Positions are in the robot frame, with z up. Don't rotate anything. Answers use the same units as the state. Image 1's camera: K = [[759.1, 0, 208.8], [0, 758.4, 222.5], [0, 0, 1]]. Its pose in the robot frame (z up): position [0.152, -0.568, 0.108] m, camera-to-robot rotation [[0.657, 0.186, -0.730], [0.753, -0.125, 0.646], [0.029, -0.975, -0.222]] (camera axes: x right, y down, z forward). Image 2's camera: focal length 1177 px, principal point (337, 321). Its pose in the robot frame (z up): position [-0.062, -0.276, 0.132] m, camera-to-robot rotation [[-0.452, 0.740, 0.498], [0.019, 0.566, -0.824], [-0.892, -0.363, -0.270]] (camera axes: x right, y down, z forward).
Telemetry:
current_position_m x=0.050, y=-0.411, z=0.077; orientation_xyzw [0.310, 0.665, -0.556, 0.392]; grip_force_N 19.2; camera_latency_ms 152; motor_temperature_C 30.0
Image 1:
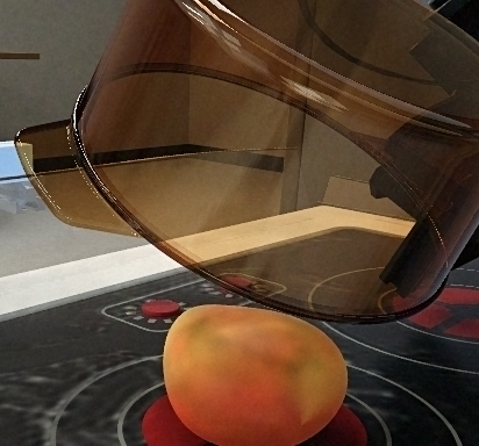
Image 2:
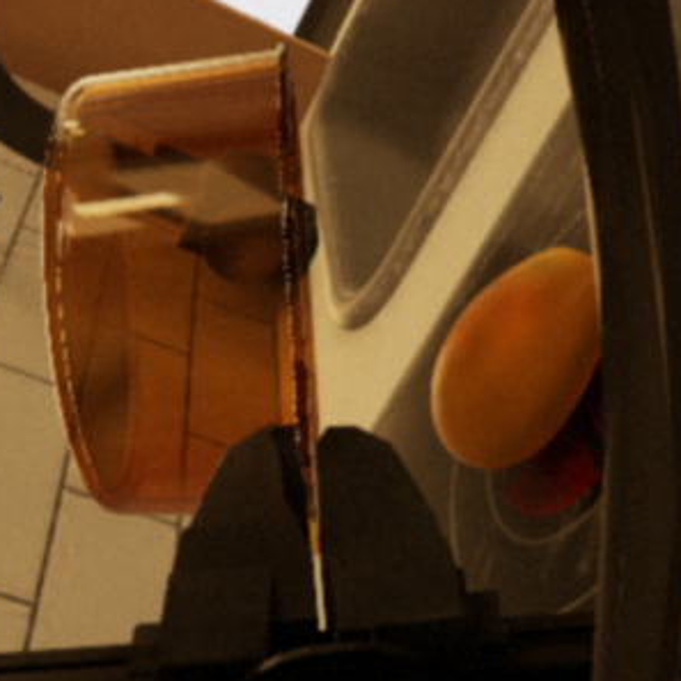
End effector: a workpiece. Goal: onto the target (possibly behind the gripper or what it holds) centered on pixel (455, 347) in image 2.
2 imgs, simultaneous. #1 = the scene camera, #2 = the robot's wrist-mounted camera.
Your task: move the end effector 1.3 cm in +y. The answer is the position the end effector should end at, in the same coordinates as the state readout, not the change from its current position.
x=0.050, y=-0.398, z=0.077
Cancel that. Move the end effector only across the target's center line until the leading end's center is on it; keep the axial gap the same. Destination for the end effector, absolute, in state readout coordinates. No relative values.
x=0.050, y=-0.411, z=0.077
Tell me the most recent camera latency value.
152 ms
